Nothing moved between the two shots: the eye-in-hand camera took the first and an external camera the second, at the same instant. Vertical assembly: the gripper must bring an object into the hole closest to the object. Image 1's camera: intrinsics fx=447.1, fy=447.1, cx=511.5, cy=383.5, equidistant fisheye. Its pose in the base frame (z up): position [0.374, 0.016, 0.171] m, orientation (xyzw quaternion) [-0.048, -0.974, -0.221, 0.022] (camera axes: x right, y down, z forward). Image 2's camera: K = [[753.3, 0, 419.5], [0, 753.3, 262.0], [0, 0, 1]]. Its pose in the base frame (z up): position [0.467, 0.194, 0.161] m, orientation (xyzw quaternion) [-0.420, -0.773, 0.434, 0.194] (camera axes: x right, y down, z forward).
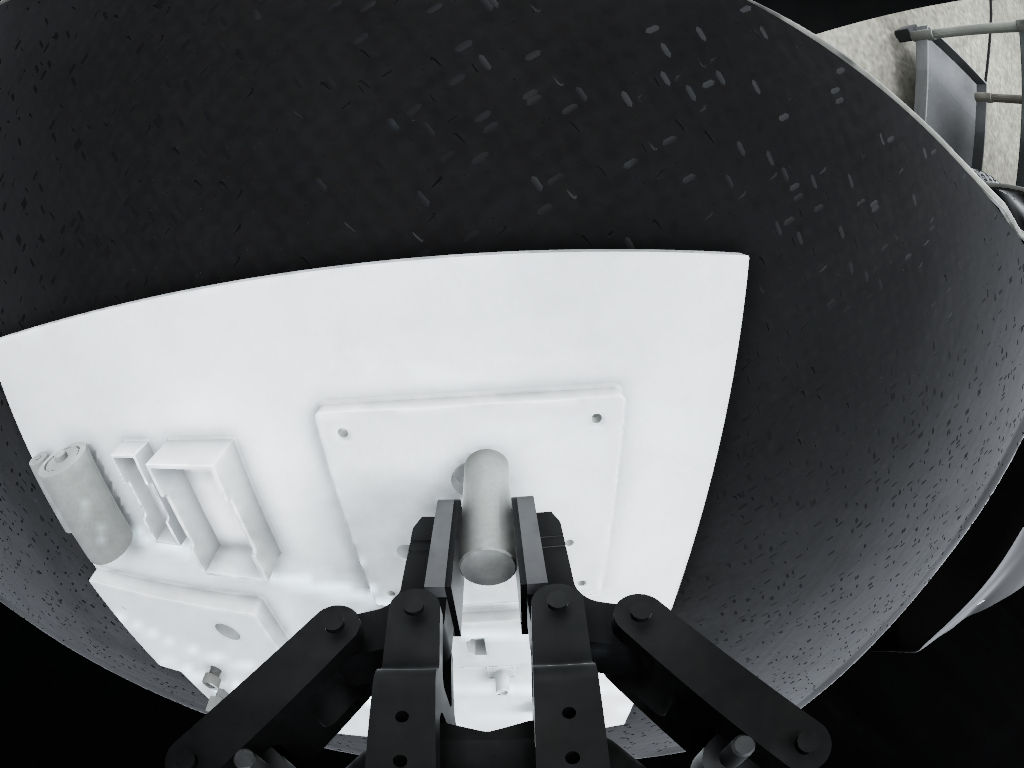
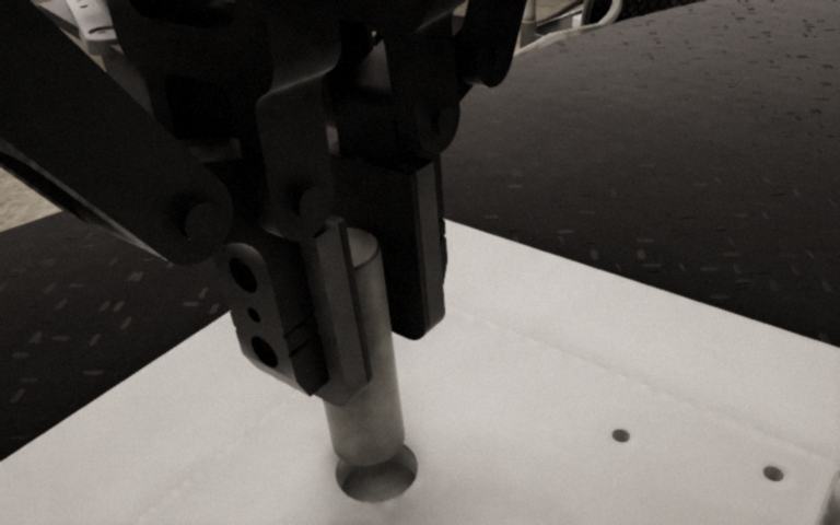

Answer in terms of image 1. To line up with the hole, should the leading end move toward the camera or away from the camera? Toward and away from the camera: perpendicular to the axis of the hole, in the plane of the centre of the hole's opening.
away

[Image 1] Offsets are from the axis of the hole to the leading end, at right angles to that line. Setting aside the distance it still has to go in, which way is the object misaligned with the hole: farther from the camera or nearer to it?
Nearer
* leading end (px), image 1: [486, 466]
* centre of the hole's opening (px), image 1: [474, 480]
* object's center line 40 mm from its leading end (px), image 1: [487, 544]
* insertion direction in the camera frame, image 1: [-0.06, -0.43, 0.90]
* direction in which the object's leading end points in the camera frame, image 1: [-0.05, -0.41, 0.91]
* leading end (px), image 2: [368, 439]
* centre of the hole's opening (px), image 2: [376, 468]
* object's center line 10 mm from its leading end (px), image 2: [363, 405]
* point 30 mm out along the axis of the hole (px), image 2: [361, 360]
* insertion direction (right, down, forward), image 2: [0.06, 0.83, 0.55]
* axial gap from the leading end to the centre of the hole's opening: 1 mm
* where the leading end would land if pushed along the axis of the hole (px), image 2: [369, 440]
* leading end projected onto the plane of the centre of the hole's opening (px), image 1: [486, 465]
